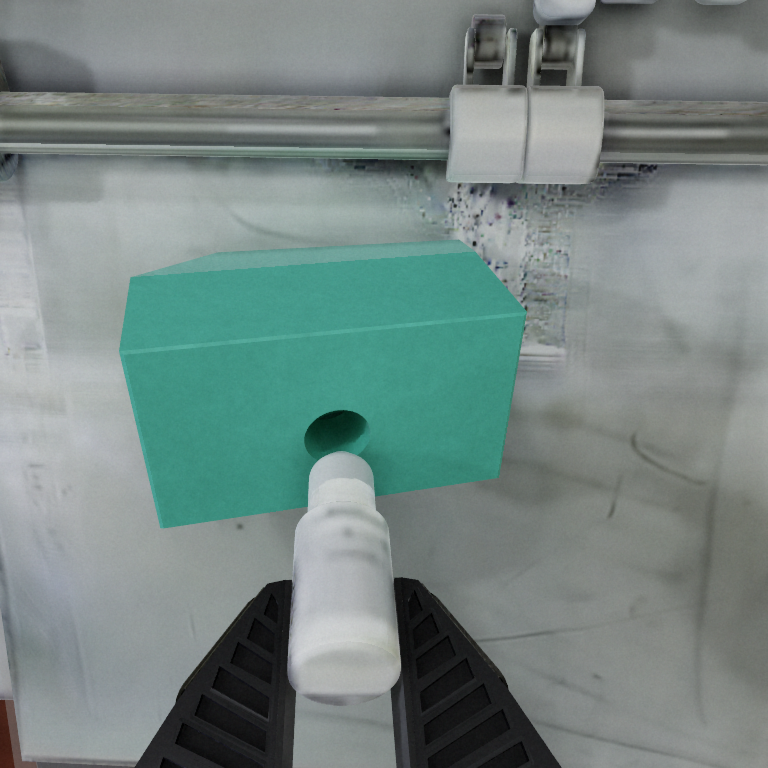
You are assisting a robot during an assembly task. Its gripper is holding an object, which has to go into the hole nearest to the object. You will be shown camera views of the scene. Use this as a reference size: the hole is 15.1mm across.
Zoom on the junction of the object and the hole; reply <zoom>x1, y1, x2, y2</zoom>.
<zoom>200, 350, 510, 660</zoom>
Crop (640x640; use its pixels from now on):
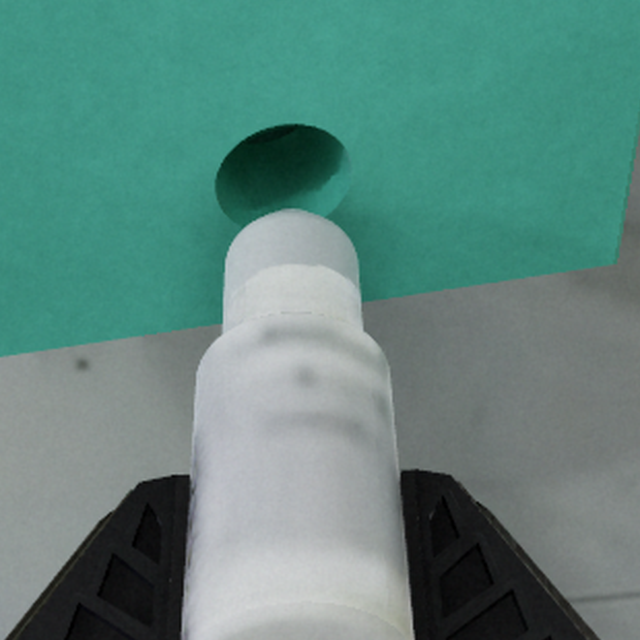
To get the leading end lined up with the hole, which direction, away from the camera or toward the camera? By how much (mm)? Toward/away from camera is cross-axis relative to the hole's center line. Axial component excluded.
toward, 4 mm
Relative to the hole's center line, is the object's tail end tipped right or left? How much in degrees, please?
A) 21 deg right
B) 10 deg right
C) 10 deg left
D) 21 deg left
C
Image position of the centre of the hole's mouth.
(284, 180)
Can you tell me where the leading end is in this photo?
(291, 229)
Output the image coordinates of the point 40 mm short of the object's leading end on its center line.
(296, 546)
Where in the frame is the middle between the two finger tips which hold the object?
(295, 548)
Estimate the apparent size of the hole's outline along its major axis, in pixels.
140 px
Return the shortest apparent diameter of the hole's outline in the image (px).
106 px
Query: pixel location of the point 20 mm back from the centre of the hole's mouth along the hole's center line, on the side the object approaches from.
(321, 308)
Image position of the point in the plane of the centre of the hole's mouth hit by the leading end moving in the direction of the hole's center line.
(286, 211)
